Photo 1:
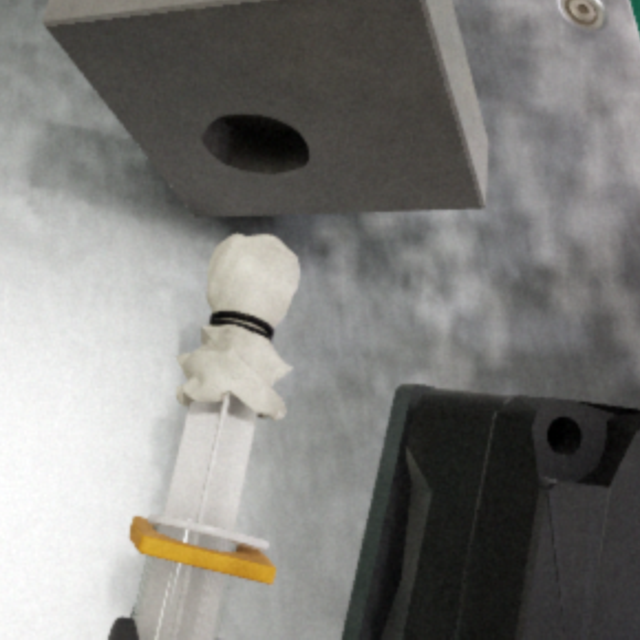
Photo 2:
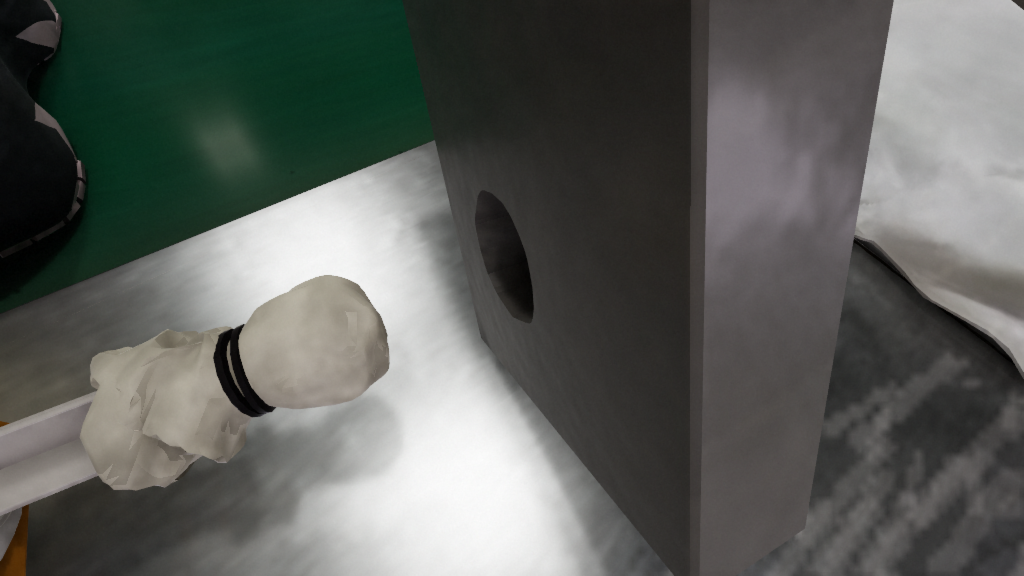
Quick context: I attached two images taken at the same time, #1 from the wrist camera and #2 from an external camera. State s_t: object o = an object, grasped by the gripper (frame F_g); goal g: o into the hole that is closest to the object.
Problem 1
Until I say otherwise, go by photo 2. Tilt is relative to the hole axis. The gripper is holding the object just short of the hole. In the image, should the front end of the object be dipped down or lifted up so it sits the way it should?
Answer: down
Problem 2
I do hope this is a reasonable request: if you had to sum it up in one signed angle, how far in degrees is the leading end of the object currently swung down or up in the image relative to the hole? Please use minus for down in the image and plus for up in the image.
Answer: +3°
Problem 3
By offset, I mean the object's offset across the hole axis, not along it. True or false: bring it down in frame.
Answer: False
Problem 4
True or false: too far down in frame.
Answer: True
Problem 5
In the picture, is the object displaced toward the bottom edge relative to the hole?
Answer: Yes
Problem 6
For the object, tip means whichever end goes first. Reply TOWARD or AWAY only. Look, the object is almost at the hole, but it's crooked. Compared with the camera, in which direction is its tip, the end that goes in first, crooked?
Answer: TOWARD
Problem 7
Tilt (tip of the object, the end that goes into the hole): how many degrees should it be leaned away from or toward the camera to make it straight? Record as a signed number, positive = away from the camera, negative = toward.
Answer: 7°
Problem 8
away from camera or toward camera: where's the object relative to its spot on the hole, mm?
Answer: toward camera, 3.7 mm
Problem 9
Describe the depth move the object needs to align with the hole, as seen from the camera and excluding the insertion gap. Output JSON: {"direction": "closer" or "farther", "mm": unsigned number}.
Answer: {"direction": "farther", "mm": 3.7}
